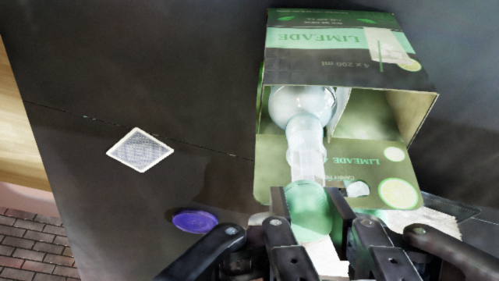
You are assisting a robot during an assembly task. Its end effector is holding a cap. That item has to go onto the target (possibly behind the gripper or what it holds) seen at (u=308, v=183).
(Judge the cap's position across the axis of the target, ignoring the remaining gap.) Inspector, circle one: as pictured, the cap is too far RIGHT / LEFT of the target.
Left
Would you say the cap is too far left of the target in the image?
Yes
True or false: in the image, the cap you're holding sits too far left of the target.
True
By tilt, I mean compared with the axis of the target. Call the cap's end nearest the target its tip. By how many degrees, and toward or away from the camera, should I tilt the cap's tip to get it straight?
13 degrees, toward the camera.
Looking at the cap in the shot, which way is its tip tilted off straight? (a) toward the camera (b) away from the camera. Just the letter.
b
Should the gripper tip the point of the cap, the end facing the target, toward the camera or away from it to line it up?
Toward the camera
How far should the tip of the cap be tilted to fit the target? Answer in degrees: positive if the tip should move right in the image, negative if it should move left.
+6°
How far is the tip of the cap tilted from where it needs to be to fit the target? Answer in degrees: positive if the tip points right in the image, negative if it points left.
-6°
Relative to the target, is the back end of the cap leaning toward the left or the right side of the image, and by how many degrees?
Toward the right side, 6 degrees
